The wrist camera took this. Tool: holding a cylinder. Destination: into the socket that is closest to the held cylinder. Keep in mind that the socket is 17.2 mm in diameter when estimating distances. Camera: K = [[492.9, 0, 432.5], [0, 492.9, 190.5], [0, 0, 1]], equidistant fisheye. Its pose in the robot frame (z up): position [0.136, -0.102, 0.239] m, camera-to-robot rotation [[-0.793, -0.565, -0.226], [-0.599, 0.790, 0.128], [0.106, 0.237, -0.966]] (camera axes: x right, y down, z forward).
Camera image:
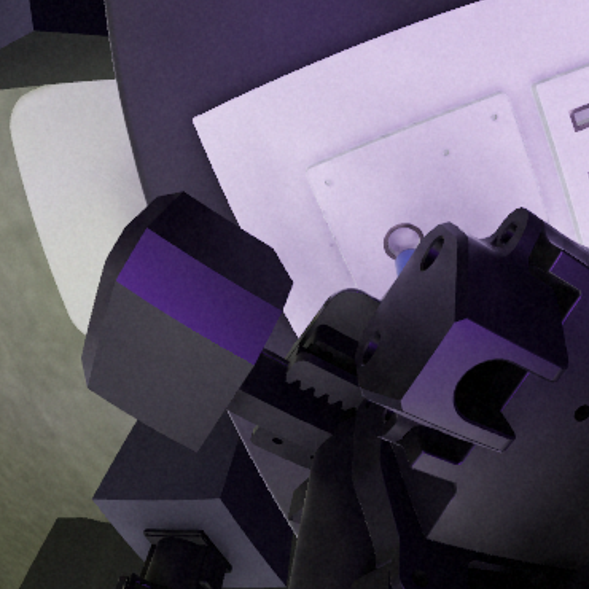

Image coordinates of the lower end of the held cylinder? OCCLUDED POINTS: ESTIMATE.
(410, 263)

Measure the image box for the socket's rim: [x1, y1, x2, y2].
[387, 228, 420, 258]

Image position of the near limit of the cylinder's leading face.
(408, 248)

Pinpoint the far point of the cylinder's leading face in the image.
(413, 278)

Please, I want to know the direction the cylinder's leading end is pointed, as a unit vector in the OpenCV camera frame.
[-0.15, -0.19, 0.97]

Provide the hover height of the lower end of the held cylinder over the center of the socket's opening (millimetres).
19.7 mm

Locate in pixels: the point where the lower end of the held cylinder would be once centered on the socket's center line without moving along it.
(406, 256)

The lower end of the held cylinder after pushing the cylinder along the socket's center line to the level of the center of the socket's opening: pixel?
(408, 249)

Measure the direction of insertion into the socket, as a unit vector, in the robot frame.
[0.00, 0.00, -1.00]

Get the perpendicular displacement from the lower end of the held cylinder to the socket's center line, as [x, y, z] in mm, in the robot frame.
[4.0, -1.5, 0.0]

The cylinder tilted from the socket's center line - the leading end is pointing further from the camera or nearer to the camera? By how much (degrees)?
Unclear from this view: probably between 7° nearer and 28° further. I'd look again from closer, or from another side.

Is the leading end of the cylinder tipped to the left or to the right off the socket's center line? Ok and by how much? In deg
Unclear from this view: somewhere between 17° left and 18° right. A closer look or another angle would help.

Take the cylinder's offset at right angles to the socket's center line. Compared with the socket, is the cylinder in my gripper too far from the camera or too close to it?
It's too far from the camera.

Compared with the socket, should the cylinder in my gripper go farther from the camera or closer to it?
It should go closer to the camera.

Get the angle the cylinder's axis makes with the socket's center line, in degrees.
4°
